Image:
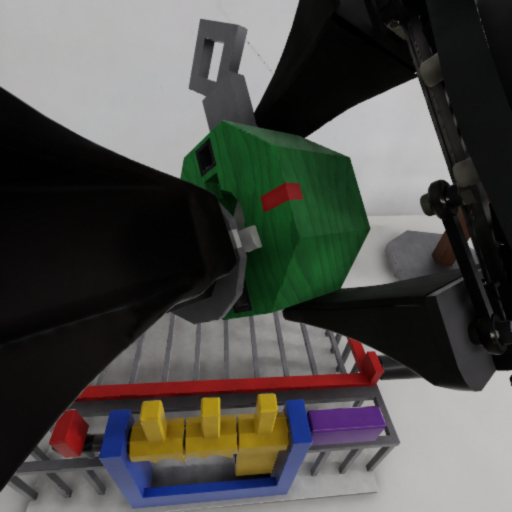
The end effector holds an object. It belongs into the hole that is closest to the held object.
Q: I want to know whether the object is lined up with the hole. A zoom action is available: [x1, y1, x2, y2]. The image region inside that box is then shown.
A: [100, 70, 400, 370]
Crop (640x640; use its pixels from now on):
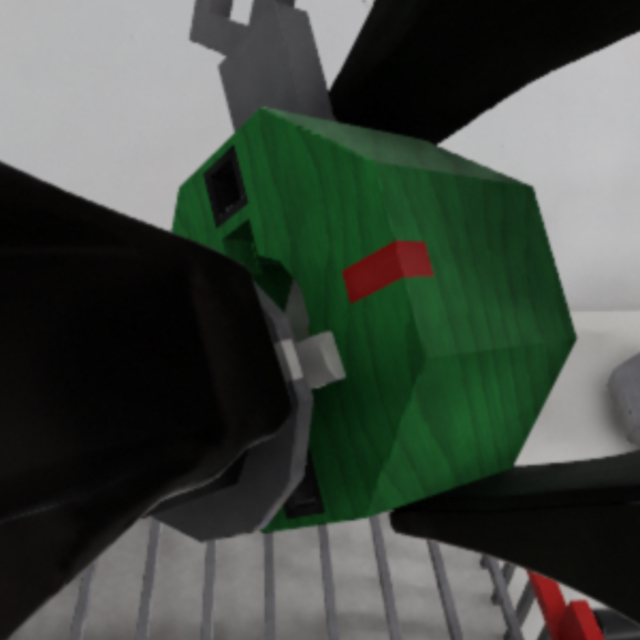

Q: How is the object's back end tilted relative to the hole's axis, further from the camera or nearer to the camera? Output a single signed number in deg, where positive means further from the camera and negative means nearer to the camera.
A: -12

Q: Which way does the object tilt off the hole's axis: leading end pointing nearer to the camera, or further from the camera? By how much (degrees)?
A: 12° further

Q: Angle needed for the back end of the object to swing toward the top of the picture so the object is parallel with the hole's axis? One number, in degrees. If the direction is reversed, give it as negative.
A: 2

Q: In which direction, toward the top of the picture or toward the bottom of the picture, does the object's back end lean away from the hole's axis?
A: Down

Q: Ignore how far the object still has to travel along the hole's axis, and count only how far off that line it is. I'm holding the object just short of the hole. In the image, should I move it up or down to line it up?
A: up

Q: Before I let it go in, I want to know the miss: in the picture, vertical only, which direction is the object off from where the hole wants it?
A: Down

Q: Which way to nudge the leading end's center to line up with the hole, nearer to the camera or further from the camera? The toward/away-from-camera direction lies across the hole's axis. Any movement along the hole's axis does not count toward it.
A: Further

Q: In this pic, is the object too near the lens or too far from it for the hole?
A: Too near

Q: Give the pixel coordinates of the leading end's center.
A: (258, 385)

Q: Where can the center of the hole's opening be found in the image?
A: (261, 332)

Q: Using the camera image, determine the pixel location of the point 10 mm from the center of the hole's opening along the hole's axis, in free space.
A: (210, 336)

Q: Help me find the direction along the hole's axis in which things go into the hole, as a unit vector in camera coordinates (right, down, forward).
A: [0.73, -0.13, 0.67]

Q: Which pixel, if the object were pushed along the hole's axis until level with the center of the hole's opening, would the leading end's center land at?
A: (282, 382)
